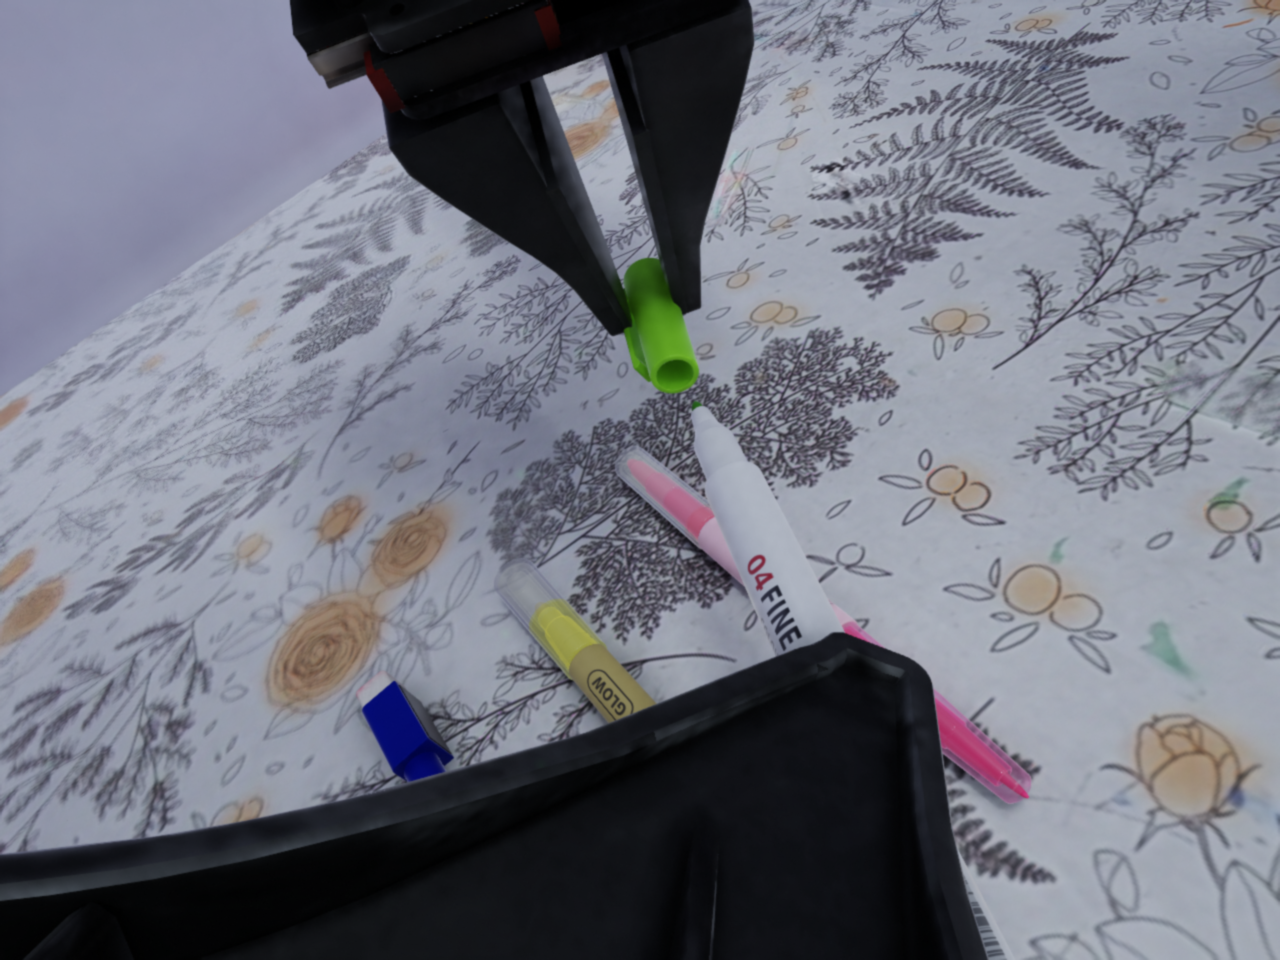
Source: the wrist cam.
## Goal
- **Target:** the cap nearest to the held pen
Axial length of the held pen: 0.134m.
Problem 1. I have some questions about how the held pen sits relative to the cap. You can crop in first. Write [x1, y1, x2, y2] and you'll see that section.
[500, 190, 820, 510]
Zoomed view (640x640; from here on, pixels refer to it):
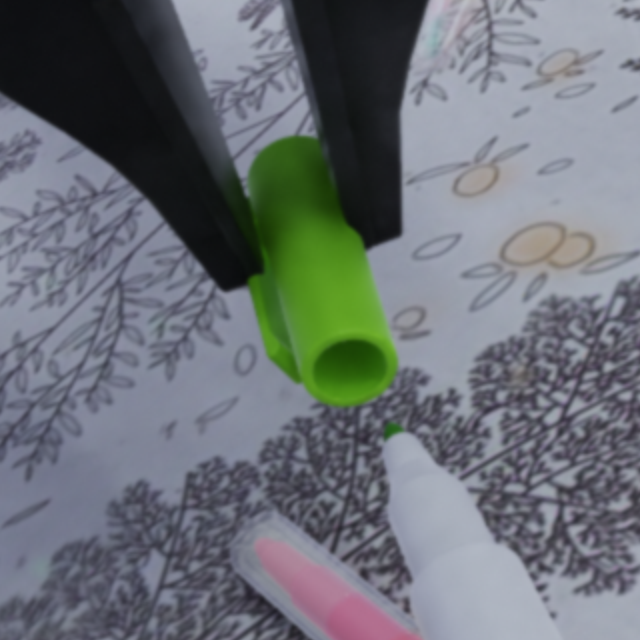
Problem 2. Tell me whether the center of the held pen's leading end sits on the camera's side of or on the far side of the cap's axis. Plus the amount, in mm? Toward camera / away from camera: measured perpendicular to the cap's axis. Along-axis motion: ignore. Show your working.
Leading end at [389, 424], cap at [349, 369]
Gap along the axis ≈ 26.3 mm
Pushed straight in, it lands at [342, 269]
Its miss has a component of 98.2 px towards the camera
Scale that way ≈ 7.31 px/mm
Offset = 98.2 / 7.31 = 13.4 mm
Final answer: Camera's side, 13.4 mm
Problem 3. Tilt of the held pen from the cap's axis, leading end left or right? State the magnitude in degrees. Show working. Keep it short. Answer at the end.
Leading end at [389, 424]
20 mm back along its center line: [453, 559]
If it were straight, that would be at [432, 569]
The difference has a component of 22.5 px right
At about 11.54 px/mm, that's 22.5 / 11.54 = 1.9 mm
Its tail end leans asin(1.9 / 20) = 5° that way, so its leading end points left
Final answer: Left, 5°
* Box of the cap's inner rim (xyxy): [313, 339, 386, 399]
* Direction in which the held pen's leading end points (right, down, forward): [-0.23, -0.66, 0.72]
